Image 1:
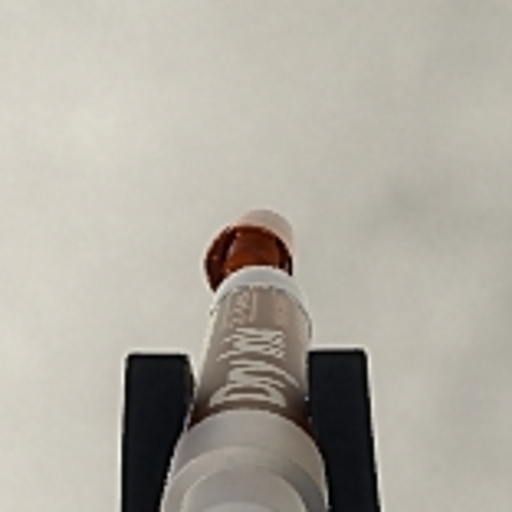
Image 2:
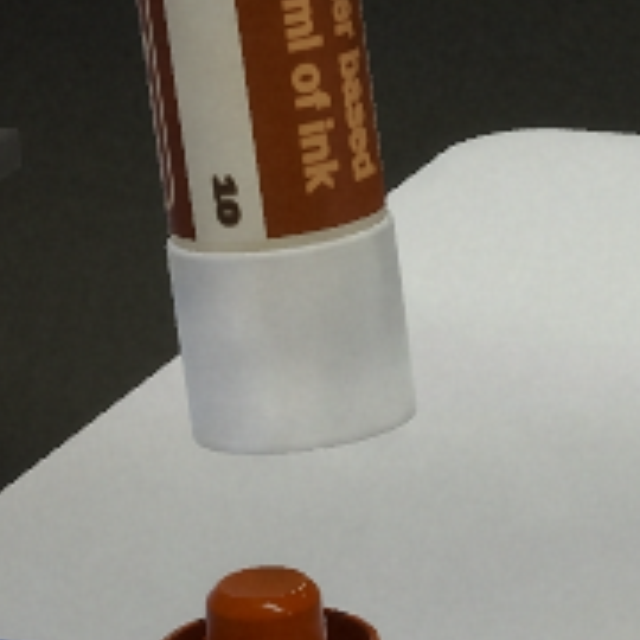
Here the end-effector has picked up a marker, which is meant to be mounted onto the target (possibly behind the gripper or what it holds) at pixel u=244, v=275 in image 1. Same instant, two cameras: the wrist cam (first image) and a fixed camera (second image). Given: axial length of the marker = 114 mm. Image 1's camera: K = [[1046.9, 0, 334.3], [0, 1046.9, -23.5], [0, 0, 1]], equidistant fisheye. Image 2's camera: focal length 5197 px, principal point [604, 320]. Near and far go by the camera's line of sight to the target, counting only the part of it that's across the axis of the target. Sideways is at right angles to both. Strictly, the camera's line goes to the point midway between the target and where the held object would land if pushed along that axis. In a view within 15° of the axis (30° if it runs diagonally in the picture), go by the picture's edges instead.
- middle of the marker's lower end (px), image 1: [260, 312]
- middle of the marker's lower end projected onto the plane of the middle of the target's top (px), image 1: [267, 294]
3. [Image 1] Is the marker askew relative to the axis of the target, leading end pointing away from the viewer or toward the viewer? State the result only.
away
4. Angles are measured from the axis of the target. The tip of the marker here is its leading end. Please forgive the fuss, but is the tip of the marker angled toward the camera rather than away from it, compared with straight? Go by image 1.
No
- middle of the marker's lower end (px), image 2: [305, 425]
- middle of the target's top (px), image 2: [262, 582]
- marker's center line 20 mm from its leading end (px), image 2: [272, 179]
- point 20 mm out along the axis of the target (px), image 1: [229, 305]
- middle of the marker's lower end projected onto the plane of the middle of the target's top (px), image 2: [315, 560]
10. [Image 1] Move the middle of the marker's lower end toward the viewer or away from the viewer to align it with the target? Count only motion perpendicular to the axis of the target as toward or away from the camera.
toward
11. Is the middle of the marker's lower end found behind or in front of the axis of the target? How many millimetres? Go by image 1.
1.7 mm behind
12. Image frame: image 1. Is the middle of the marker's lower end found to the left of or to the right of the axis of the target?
right
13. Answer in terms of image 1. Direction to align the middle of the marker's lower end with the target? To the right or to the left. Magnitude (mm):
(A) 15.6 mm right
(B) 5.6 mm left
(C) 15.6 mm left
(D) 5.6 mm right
B
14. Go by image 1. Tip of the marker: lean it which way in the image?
Right
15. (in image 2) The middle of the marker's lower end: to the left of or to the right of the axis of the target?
right
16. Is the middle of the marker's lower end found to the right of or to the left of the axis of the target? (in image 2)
right
